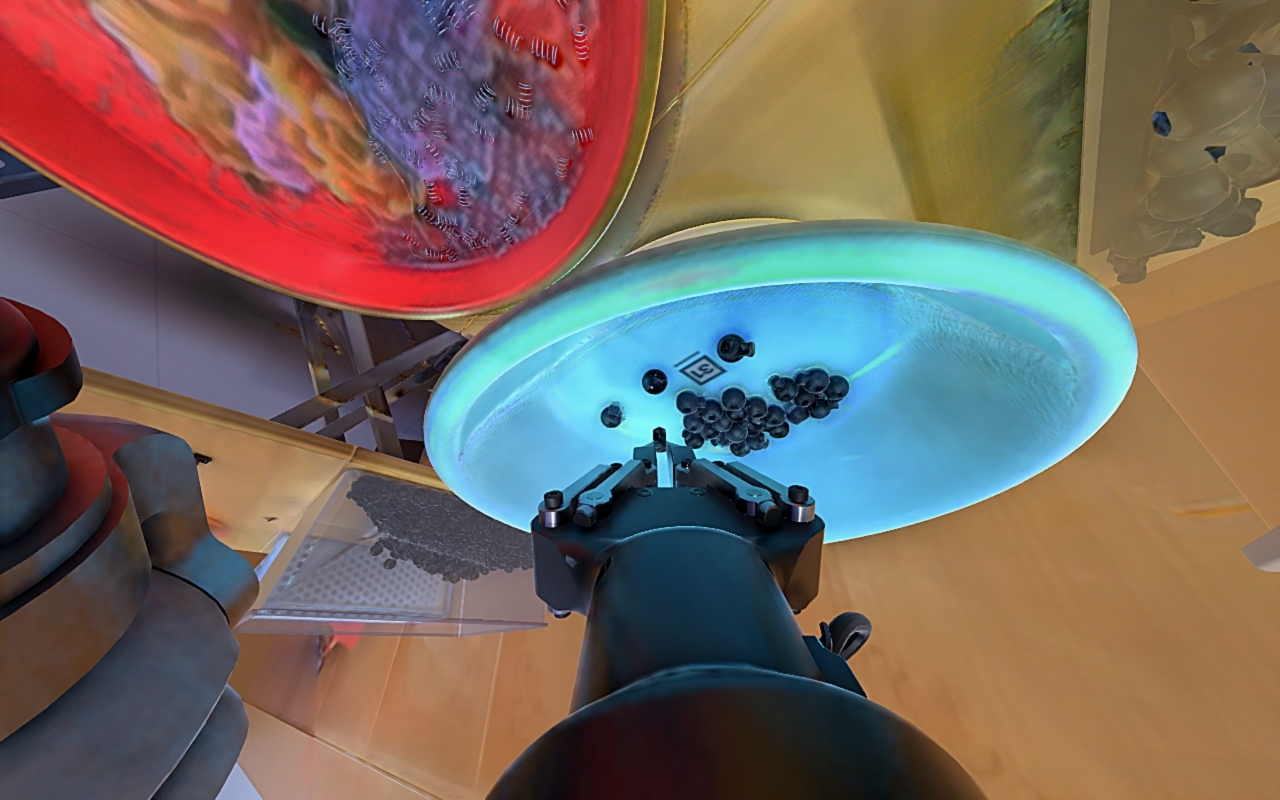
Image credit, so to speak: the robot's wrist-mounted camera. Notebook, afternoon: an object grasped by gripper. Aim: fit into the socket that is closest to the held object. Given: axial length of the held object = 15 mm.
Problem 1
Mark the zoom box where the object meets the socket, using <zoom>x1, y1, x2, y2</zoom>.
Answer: <zoom>610, 360, 710, 460</zoom>
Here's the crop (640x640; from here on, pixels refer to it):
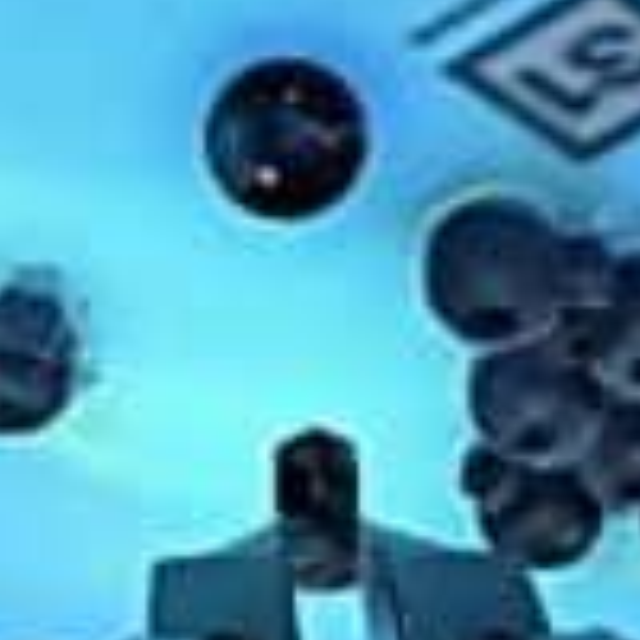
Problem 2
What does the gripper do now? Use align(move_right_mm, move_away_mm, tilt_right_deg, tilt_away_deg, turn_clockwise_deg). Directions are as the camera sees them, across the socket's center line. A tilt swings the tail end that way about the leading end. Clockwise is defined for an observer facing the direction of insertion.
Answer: align(-1.7, 1.7, 0, -3, 0)
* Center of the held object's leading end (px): [314, 431]
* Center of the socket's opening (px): [288, 191]
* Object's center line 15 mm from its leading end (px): [321, 570]
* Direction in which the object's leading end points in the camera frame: [-0.02, -0.85, 0.52]
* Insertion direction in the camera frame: [-0.01, -0.82, 0.57]
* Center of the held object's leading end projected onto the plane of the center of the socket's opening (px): [303, 181]
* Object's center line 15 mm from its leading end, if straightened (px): [320, 567]
